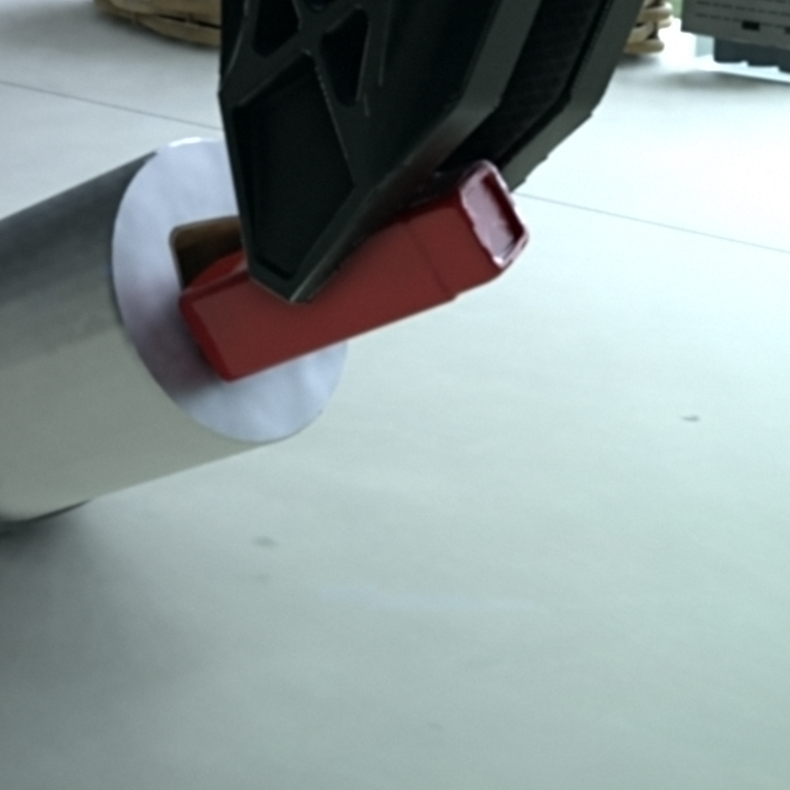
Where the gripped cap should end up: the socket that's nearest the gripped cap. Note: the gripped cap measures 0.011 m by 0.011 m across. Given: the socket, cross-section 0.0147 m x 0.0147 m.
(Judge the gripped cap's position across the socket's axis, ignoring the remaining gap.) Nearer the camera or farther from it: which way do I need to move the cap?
Farther from it.
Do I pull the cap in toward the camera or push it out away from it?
Push it out away from the camera, 4.8 mm.
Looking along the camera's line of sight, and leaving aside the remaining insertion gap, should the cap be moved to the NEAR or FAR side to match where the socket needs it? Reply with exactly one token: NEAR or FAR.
FAR
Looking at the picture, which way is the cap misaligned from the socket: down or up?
Down
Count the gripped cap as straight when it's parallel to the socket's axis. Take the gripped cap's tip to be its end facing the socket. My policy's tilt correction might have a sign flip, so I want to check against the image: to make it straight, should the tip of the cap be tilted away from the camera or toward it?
The tip should be tilted away from the camera.
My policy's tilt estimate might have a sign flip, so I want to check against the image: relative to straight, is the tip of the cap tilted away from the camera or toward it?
The tip is tilted toward the camera.
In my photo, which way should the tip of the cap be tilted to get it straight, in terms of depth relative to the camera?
Away from the camera
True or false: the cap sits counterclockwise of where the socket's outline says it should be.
True.
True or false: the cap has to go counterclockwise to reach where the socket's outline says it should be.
False.
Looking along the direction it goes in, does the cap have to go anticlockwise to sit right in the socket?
No
